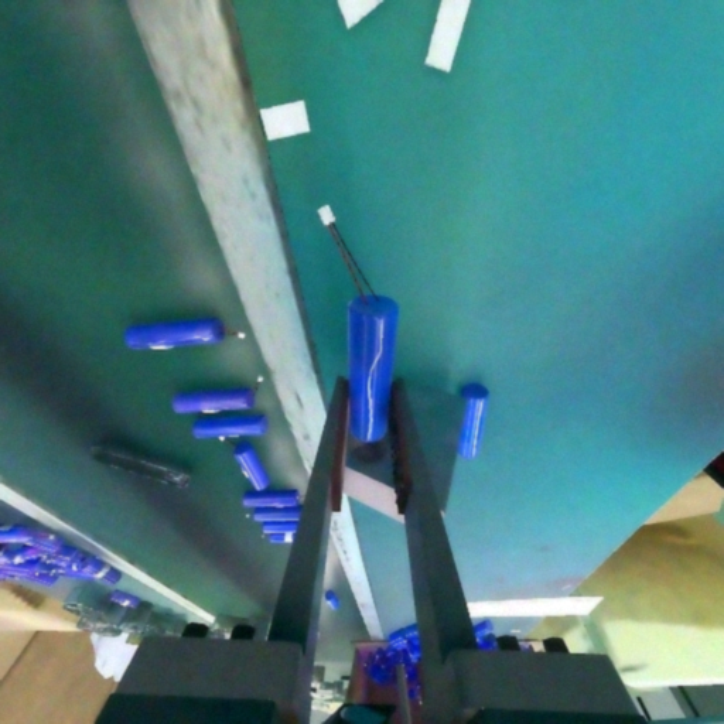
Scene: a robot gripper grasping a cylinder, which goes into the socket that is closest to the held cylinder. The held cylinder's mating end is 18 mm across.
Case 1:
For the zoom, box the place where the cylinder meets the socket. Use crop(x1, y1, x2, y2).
crop(250, 290, 460, 500)
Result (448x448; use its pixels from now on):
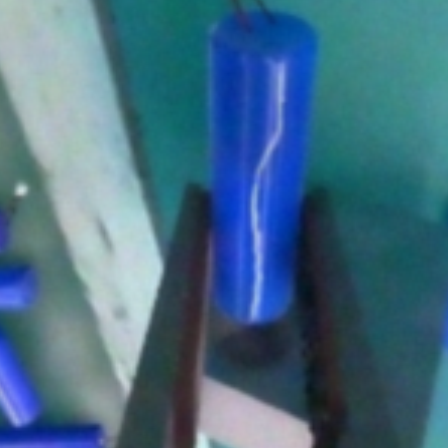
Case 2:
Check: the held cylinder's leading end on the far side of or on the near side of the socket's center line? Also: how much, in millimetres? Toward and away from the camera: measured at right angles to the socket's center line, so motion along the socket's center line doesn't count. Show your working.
Leading end at (252, 294), socket at (251, 332)
Gap along the axis ≈ 10.2 mm
Pushed straight in, it lands at (248, 322)
Its miss has a component of 9.7 px to the far side
Scale that way ≈ 3.41 px/mm
Offset = 9.7 / 3.41 = 2.8 mm
Answer: 2.8 mm to the far side
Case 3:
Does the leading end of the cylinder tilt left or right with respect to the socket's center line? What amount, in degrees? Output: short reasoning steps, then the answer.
Leading end at (252, 294)
50 mm back along its center line: (259, 115)
If it were straight, that would be at (274, 114)
The difference has a component of 15.6 px left
At about 5.48 px/mm, that's 15.6 / 5.48 = 2.8 mm
Its back end leans asin(2.8 / 50) = 3° that way, so its leading end points right
Answer: 3° right
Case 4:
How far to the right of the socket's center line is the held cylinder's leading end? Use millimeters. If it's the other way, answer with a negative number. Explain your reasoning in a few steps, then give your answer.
Leading end at (252, 294), socket at (251, 332)
Gap along the axis ≈ 10.2 mm
Pushed straight in, it lands at (248, 322)
Its miss has a component of 4.3 px left
Scale that way ≈ 4.15 px/mm
Offset = 4.3 / 4.15 = 1.0 mm
Answer: -1.0
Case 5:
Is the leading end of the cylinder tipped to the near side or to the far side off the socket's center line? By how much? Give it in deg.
1° to the far side
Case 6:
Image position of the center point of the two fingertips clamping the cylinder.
(254, 225)
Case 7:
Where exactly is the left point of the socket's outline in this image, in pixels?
(210, 326)
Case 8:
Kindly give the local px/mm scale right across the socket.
4.2
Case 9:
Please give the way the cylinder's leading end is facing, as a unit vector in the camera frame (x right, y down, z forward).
[-0.01, 0.80, 0.60]
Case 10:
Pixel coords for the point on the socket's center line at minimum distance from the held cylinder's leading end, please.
(255, 305)
